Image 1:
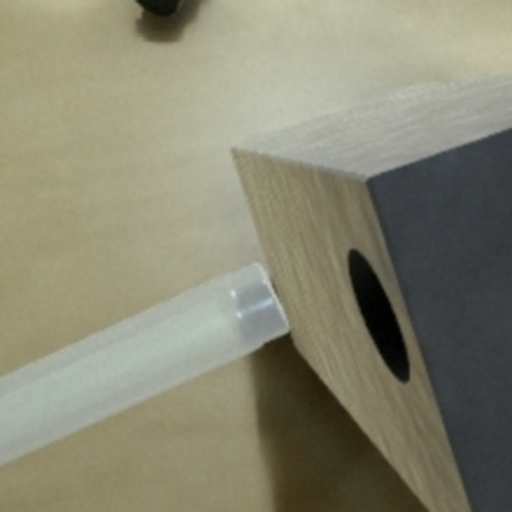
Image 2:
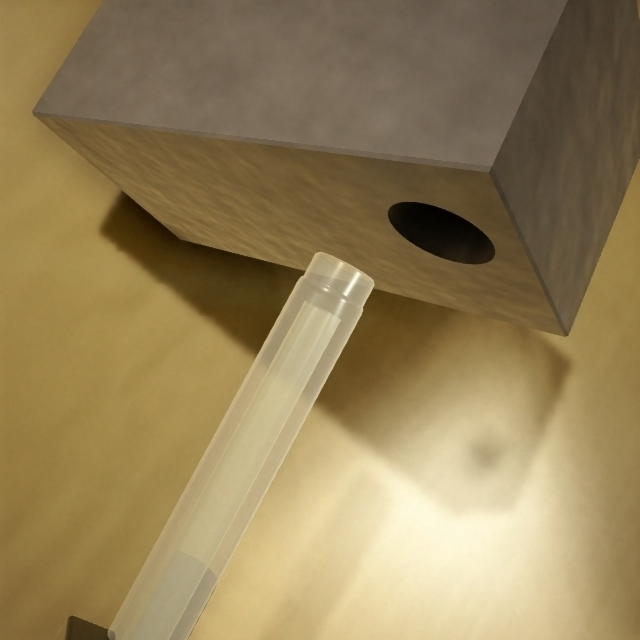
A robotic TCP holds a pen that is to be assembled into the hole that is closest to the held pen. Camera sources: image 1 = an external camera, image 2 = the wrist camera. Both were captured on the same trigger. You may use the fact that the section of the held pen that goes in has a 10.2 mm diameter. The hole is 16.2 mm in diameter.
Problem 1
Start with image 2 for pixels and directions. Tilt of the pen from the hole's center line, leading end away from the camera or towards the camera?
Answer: Towards

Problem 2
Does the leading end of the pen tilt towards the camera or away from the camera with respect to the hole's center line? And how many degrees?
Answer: Towards, 10°

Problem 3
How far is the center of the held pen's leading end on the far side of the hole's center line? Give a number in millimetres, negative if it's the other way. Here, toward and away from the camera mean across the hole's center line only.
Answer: +2.5

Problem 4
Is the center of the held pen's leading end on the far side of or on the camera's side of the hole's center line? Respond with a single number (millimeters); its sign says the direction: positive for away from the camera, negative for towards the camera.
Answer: +2.5

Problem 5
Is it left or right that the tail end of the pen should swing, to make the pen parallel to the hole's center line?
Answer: Right

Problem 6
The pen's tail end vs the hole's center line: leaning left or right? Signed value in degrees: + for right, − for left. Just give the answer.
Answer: -3

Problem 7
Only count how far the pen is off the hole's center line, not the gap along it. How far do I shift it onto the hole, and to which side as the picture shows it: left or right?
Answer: 10.0 mm to the right

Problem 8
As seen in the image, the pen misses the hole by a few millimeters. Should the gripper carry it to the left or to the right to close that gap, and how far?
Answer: To the right, 10.0 mm
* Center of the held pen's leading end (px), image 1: (274, 295)
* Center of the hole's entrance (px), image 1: (376, 314)
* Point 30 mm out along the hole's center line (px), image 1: (133, 403)
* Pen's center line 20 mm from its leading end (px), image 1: (134, 360)
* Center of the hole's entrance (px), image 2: (440, 234)
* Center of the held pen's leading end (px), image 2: (346, 267)
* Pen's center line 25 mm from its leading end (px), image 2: (262, 422)
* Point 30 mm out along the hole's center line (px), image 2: (350, 427)
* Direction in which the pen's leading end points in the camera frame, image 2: [0.47, -0.88, 0.04]
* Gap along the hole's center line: 9.5 mm
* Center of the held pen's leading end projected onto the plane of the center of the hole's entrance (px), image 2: (373, 211)
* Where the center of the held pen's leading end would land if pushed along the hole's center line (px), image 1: (344, 271)
